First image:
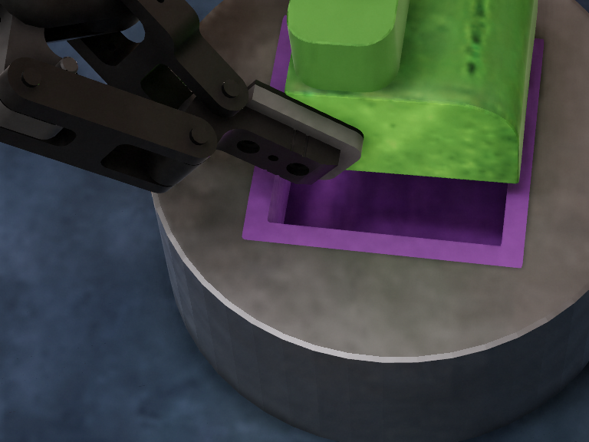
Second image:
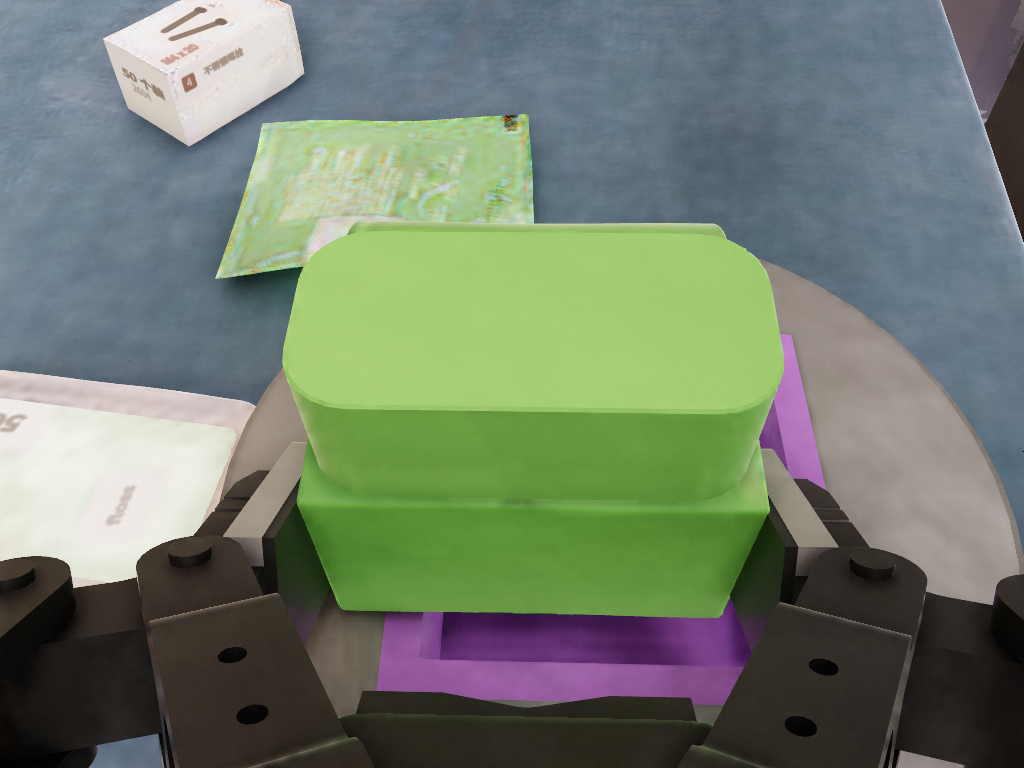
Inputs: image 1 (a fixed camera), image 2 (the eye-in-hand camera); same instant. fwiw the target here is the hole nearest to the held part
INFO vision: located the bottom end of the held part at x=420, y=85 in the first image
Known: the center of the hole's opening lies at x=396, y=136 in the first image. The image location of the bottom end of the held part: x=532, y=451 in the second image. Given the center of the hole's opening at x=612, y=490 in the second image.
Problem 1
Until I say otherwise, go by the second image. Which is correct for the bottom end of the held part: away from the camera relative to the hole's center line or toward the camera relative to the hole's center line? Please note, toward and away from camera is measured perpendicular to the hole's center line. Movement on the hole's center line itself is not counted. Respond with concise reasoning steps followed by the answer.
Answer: The second image: bottom at x=532, y=451, hole at x=612, y=490
The first image: bottom at x=420, y=85, hole at x=396, y=136
Let g be the gap along the axis, d the offset away from the second image's camera, and s the offset to the right in the second image
s ≈ -15.5 mm
In the second image it looks 4.8 mm out along the axis: 0.54 g + 0.84 d + 0.07 s = 4.8
In the first image it looks 14.8 mm out along the axis: 0.55 g - 0.17 d - 0.82 s = 14.8
Solving: g = 5.0 mm, d = 3.8 mm
Answer: Away

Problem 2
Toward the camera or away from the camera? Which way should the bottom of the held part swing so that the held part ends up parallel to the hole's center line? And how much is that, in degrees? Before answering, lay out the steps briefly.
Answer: Bottom at x=532, y=451
50 mm back along its center line: x=533, y=268
If it were straight, that would be at x=536, y=254
The difference has a component of 13.2 px toward the camera
At about 4.86 px/mm, that's 13.2 / 4.86 = 2.7 mm
Its top leans asin(2.7 / 50) = 3° that way, so its bottom points away from the camera
Answer: Toward, 3°

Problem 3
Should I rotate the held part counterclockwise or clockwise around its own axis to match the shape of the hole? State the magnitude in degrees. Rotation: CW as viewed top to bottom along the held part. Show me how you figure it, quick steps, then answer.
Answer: Across its bottom, its midline runs from x=363, y=448 to x=703, y=454
Matched to the hole, that would run from x=363, y=449 to x=703, y=453
So it's rolled about 0°
Answer: 0°
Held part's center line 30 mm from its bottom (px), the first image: x=416, y=23
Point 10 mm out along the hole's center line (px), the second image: x=617, y=460
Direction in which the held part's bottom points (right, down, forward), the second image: [0.02, 0.58, 0.81]
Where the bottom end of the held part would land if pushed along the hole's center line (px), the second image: x=532, y=466
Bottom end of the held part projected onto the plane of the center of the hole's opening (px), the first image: x=420, y=95

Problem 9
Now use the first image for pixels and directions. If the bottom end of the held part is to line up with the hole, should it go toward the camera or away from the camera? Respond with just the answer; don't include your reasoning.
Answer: Toward

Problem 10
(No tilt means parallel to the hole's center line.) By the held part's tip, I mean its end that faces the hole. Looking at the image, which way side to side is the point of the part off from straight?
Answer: Right

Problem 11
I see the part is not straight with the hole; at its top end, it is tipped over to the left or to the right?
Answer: It is tipped to the left.
